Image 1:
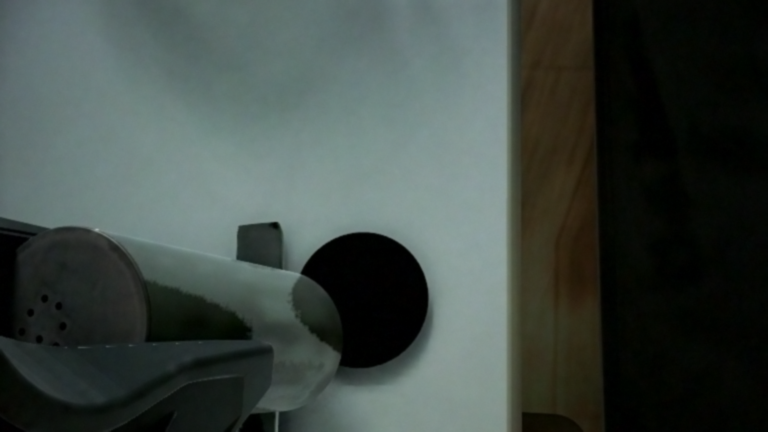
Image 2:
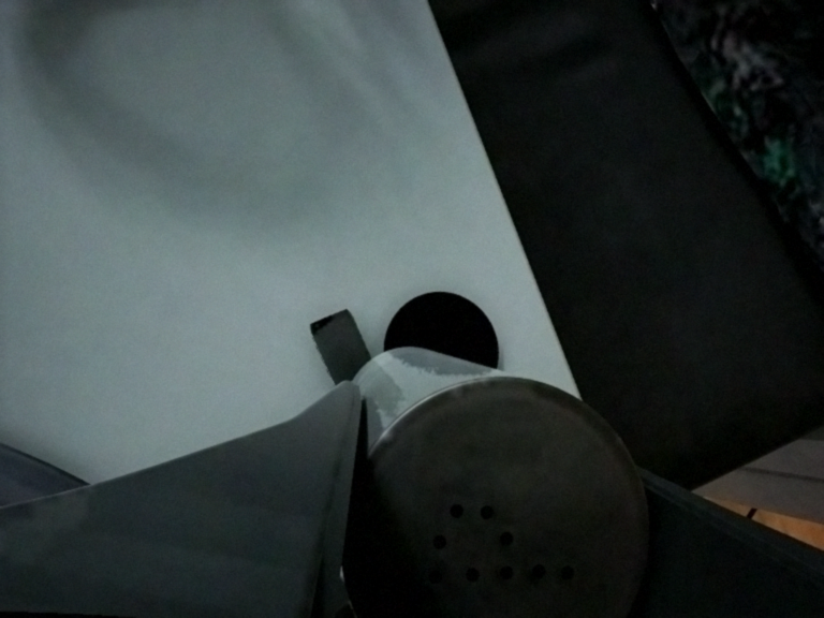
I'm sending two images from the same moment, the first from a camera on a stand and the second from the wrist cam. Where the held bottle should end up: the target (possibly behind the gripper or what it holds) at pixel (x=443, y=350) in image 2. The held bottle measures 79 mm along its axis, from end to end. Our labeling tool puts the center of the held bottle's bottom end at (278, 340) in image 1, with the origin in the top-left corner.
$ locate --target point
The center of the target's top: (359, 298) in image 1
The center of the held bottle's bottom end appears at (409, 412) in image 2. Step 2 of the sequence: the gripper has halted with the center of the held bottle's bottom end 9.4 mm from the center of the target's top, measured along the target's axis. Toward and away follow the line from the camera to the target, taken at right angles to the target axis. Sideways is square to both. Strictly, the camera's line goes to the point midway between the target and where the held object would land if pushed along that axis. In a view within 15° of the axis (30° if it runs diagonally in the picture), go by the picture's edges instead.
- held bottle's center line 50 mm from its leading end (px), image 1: (160, 332)
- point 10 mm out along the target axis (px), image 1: (350, 292)
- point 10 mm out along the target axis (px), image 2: (454, 346)
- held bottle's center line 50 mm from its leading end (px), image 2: (447, 464)
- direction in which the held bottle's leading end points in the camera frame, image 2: [-0.12, 0.03, 0.99]
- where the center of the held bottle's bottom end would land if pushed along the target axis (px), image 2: (400, 411)
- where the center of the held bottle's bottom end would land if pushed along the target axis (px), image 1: (289, 345)

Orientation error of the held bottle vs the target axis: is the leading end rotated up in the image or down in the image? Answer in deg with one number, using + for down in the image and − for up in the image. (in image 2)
-7

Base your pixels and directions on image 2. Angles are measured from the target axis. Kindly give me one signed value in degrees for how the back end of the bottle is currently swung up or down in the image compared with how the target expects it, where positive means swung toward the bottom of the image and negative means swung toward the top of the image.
+7°

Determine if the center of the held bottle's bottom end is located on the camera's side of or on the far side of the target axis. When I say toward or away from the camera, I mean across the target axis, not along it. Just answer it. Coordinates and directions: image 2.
camera's side

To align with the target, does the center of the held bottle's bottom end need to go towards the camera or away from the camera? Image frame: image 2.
away

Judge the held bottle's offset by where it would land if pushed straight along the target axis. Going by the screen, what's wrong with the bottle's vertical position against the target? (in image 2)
It's low

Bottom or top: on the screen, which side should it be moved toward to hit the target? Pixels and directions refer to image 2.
top

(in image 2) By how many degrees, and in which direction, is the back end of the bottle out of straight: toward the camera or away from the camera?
8°, toward the camera

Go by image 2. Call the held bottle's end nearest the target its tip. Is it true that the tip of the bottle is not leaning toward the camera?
Yes

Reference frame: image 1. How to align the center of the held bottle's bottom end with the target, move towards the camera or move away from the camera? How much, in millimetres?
towards, 9.7 mm
